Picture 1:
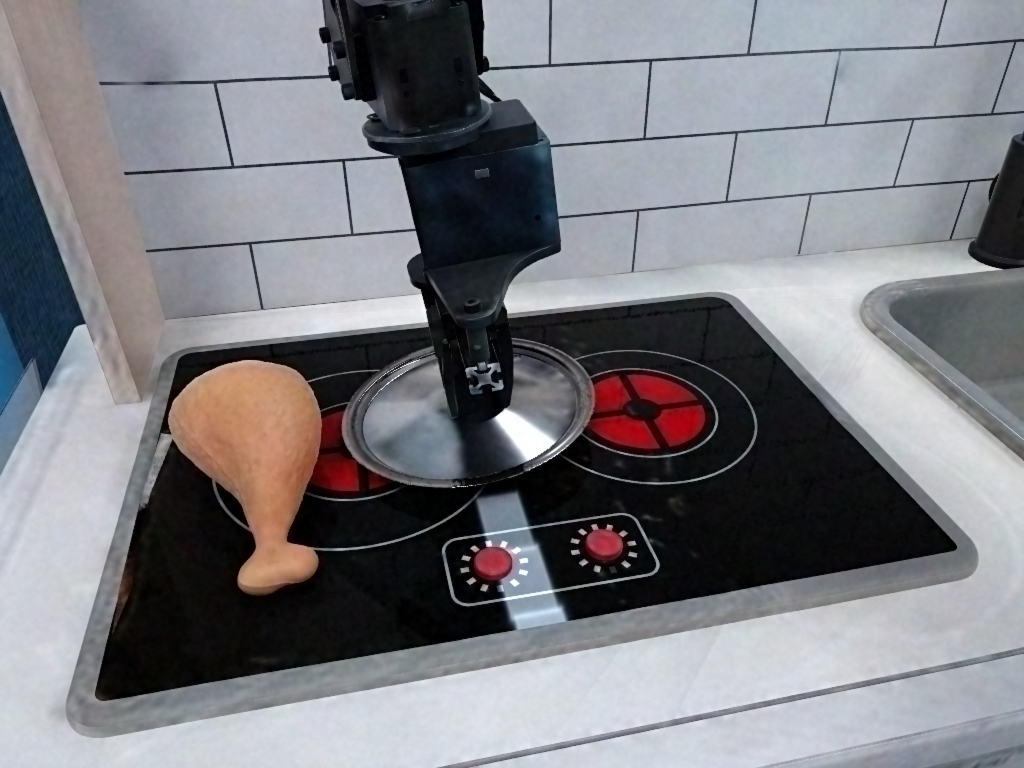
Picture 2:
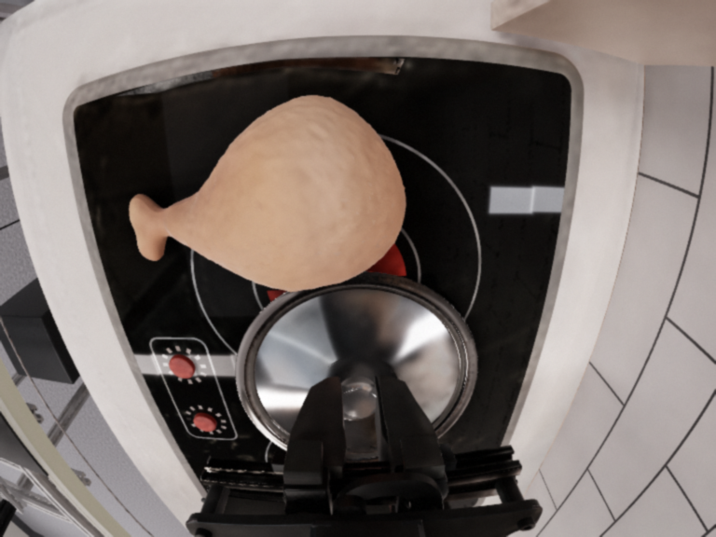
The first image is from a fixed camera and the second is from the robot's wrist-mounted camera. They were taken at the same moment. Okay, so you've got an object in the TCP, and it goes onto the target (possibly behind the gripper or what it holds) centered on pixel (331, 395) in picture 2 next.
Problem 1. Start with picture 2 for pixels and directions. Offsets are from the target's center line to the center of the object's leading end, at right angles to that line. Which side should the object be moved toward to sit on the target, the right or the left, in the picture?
left
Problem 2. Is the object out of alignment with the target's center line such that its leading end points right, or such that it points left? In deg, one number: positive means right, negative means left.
-1
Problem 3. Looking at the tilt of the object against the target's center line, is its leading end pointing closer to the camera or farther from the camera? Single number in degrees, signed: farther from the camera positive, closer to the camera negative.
6
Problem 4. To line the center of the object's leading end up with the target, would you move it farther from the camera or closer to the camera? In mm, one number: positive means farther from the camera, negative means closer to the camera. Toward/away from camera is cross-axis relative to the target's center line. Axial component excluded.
12.9
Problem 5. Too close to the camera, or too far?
Too close.
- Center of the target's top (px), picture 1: x=506, y=435
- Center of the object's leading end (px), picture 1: x=469, y=409
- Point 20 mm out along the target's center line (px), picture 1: x=505, y=393
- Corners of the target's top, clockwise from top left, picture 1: x=178, y=353, x=723, y=294, x=963, y=551, x=88, y=707
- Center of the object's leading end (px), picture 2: x=358, y=383
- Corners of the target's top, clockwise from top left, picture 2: x=70, y=107, x=573, y=74, x=474, y=508, x=221, y=516
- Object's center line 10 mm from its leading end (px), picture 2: x=359, y=398
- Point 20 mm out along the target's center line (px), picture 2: x=330, y=429
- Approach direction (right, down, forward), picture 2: [-0.04, -0.42, 0.91]
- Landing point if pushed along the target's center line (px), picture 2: x=357, y=374
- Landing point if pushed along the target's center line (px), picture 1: x=469, y=421
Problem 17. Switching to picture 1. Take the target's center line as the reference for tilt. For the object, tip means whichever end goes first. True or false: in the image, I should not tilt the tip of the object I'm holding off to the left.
False
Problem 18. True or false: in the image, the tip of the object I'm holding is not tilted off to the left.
True
